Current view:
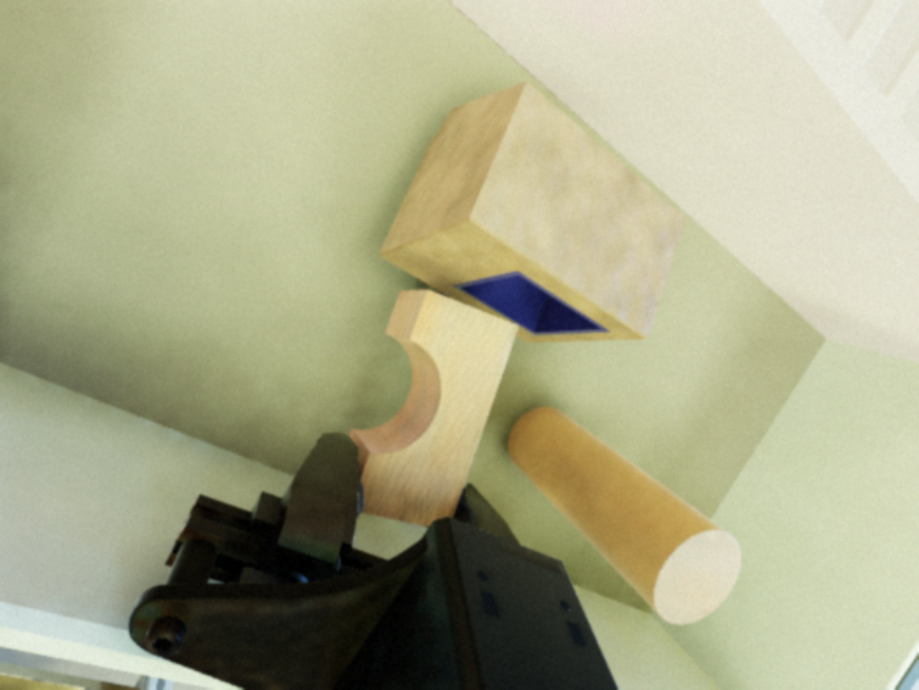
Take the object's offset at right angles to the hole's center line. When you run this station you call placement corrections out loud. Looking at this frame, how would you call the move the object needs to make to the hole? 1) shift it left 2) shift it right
2

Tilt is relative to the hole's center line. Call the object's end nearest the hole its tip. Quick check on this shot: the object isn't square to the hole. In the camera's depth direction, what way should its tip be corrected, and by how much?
Away from the camera, 11°

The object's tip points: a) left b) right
a

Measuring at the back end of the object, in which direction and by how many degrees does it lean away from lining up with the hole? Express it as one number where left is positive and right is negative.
-3°
